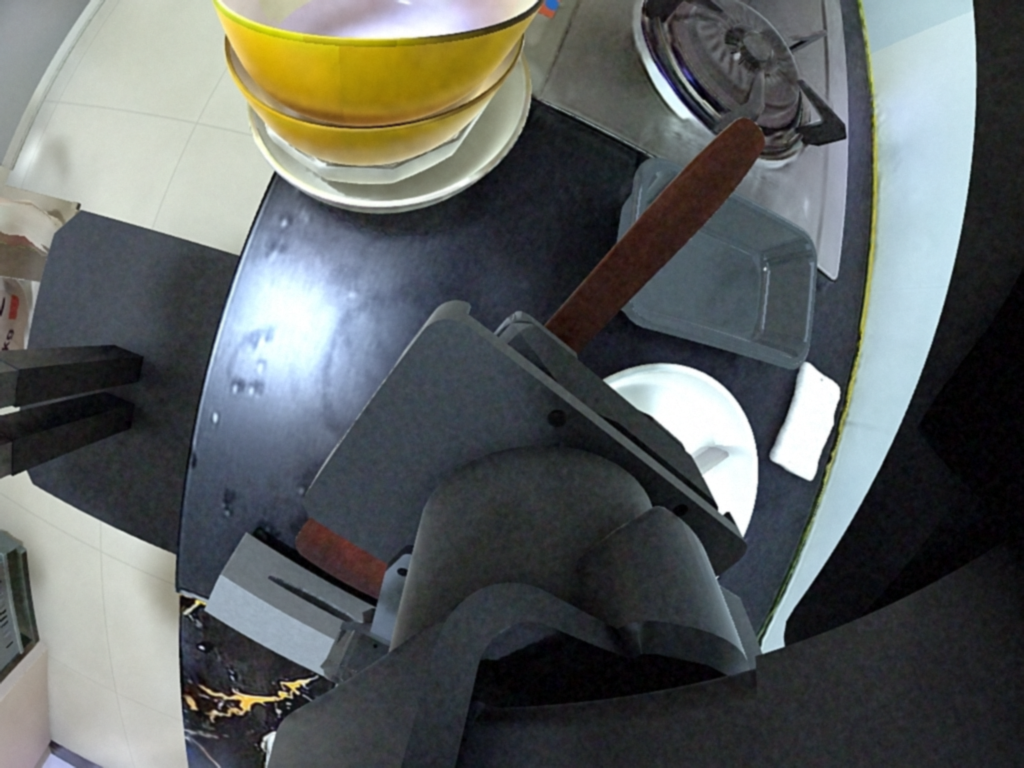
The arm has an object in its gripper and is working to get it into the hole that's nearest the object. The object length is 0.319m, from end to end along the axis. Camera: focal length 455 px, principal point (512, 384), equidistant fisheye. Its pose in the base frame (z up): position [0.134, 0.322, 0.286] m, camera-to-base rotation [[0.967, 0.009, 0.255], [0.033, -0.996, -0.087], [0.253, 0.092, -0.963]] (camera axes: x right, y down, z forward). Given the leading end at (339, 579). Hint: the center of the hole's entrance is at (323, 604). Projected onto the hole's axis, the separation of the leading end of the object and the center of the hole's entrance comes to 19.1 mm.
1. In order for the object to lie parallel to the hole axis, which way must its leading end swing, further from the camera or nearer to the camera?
Nearer
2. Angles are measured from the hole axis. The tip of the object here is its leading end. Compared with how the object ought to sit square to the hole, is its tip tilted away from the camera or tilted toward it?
Away from the camera
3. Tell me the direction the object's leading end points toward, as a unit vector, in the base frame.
[-0.53, -0.74, -0.42]
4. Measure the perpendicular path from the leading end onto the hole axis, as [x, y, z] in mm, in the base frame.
[-1.8, -2.2, 8.5]
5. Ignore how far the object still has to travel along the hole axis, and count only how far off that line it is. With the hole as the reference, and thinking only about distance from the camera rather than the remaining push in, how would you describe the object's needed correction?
Closer to the camera
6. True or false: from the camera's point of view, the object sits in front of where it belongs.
False
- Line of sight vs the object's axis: 38°
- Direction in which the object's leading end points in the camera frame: [-0.64, 0.69, 0.33]
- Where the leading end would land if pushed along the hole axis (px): (327, 594)
